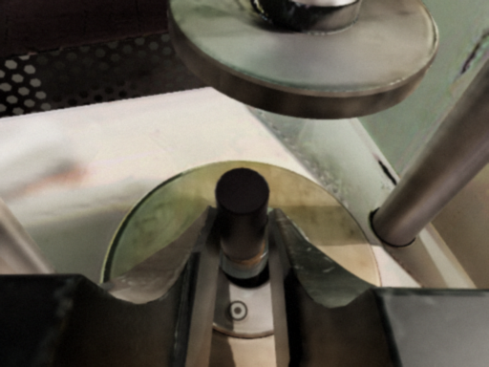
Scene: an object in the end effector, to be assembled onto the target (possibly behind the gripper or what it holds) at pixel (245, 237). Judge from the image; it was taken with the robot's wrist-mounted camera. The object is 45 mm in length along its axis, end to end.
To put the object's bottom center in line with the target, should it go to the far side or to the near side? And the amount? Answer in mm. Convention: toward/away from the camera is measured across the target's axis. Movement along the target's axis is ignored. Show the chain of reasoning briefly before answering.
Bottom at [242, 240], target at [245, 237]
Gap along the axis ≈ 5.5 mm
Pushed straight on, it lands at [241, 246]
Its miss has a component of 9.4 px to the near side
Scale that way ≈ 2.04 px/mm
Offset = 9.4 / 2.04 = 4.6 mm
=> far side, 4.6 mm

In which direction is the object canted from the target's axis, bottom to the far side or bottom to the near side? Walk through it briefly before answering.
Bottom at [242, 240]
30 mm back along its center line: [242, 210]
If it were straight, that would be at [249, 202]
The difference has a component of 8.8 px to the near side
At about 2.35 px/mm, that's 8.8 / 2.35 = 3.7 mm
Its top leans asin(3.7 / 30) = 7° that way, so its bottom points to the far side
=> far side

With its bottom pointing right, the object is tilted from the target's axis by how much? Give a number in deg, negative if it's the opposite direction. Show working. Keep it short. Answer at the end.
Bottom at [242, 240]
30 mm back along its center line: [242, 210]
If it were straight, that would be at [249, 202]
The difference has a component of 5.7 px left
At about 2.8 px/mm, that's 5.7 / 2.8 = 2.0 mm
Its top leans asin(2.0 / 30) = 4° that way, so its bottom points right
=> +4

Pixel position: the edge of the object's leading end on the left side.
[221, 237]

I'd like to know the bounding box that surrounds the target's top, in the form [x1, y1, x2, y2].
[218, 214, 272, 263]

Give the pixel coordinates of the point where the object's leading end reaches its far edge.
[245, 221]

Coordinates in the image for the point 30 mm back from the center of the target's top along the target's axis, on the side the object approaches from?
[253, 200]

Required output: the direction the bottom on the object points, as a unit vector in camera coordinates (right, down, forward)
[0.00, 0.50, 0.87]

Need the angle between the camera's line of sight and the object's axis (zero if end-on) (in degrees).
21°

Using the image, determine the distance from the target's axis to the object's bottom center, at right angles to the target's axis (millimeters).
4.7 mm
